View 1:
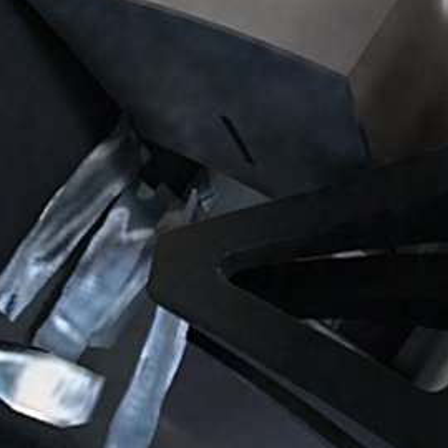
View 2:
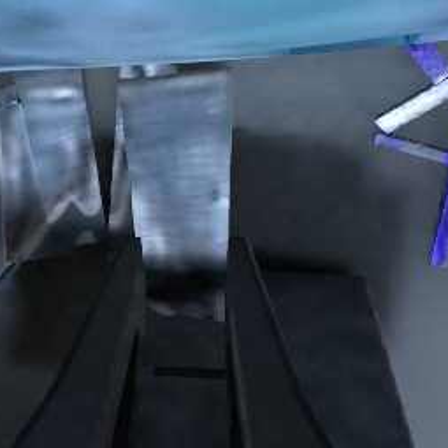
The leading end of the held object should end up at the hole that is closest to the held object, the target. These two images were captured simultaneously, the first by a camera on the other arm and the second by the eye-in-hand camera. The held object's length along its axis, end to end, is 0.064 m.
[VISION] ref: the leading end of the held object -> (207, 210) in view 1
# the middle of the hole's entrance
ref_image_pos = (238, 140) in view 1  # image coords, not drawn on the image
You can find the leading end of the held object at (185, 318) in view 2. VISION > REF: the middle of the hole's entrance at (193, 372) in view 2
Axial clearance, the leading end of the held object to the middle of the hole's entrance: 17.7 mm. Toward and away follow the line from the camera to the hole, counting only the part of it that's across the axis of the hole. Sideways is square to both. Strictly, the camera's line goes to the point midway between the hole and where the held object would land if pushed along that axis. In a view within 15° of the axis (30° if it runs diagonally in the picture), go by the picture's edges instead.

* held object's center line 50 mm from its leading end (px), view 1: (135, 427)
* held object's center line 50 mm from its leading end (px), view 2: (176, 142)
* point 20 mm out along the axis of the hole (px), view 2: (192, 302)
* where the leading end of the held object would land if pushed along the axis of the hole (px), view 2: (187, 380)
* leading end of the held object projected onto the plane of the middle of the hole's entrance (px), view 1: (249, 148)
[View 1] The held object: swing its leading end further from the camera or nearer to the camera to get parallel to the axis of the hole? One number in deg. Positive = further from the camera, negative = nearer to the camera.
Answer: -9
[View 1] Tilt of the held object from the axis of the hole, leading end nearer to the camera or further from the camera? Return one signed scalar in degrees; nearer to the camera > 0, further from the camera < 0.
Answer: -9
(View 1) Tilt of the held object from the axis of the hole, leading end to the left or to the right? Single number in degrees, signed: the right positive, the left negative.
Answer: -14
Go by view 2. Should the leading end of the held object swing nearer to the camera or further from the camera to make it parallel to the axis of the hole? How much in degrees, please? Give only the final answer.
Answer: nearer, 16 degrees
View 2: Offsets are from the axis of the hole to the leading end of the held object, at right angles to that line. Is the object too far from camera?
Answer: No
